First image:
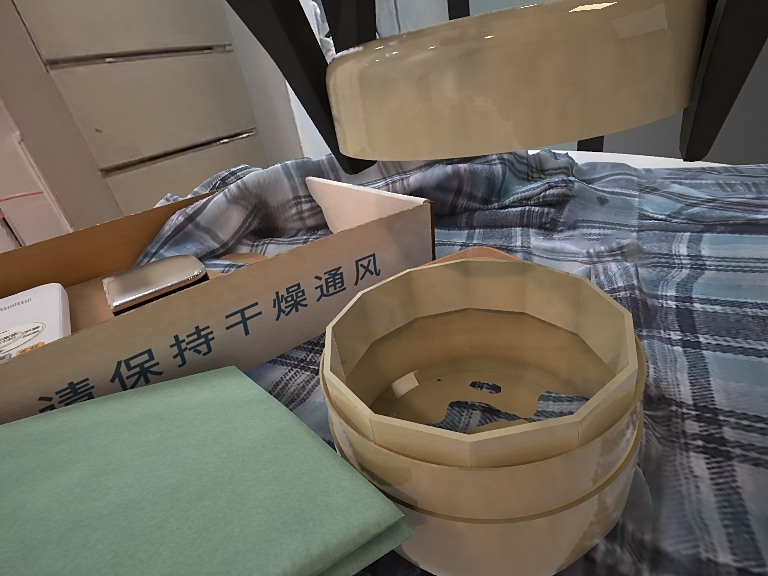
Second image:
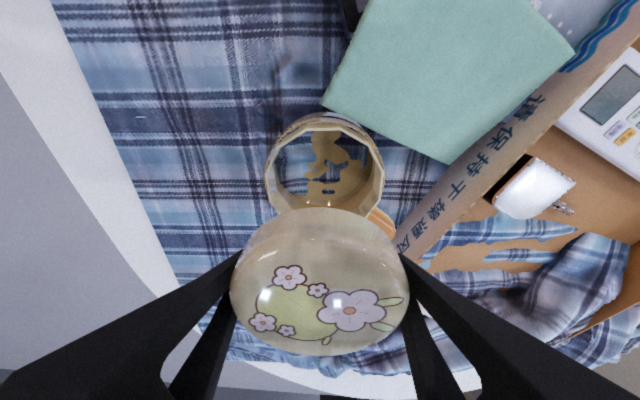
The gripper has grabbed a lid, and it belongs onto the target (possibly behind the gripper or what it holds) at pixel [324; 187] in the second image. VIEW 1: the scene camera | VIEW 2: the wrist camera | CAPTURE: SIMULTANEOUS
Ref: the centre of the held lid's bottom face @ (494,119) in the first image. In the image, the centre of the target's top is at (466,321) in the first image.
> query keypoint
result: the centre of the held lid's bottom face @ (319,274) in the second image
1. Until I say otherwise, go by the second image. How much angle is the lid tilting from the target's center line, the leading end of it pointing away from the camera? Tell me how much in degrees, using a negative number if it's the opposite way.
0.7

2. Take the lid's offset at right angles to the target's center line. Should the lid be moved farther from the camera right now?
No

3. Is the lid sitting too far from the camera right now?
Yes

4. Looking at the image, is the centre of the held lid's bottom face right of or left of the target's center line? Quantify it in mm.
left, 2 mm

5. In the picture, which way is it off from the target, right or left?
left

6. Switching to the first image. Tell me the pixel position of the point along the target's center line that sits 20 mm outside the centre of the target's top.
(459,241)

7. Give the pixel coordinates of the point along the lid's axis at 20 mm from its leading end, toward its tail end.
(491,19)

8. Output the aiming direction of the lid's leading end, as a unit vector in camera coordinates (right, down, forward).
[0.17, 0.87, 0.47]

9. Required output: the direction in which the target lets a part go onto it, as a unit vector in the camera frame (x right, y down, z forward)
[0.16, 0.87, 0.46]

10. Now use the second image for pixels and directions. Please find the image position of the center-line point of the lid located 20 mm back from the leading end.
(318,313)

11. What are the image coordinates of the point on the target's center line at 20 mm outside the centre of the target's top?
(324,205)

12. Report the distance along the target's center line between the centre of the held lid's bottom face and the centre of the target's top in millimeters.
40 mm

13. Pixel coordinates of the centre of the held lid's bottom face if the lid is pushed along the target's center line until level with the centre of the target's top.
(321,226)

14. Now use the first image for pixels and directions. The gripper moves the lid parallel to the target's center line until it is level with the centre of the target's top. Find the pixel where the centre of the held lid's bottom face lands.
(499,269)
